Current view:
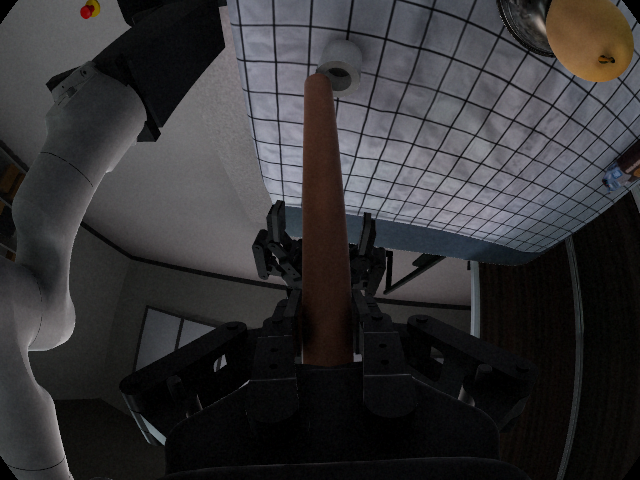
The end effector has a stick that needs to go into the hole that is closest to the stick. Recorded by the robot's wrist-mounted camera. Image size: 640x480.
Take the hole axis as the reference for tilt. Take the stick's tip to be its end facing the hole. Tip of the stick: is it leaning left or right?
Left.
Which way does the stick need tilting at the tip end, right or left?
Right
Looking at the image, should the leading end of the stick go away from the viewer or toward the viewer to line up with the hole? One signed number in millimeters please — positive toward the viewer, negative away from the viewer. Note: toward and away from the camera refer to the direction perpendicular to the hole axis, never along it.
8
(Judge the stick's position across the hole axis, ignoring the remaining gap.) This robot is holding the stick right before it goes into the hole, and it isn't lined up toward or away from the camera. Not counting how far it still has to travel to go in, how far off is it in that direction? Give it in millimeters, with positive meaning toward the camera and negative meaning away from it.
-8 mm
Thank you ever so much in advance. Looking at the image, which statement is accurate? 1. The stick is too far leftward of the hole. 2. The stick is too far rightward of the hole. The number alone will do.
1
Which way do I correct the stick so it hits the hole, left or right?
right
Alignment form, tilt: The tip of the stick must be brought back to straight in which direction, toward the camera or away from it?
The tip must be brought back 3° toward the camera.
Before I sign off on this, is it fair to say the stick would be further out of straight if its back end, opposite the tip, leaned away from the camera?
No
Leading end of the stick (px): [317, 83]
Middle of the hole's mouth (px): [337, 79]
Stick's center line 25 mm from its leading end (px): [318, 97]
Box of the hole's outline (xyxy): [322, 67, 351, 91]
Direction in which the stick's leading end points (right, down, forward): [-0.02, -0.90, 0.43]
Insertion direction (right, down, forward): [0.15, -0.90, 0.40]
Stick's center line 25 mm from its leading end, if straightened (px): [313, 98]
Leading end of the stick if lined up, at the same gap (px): [336, 81]
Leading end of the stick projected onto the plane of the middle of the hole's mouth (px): [318, 82]
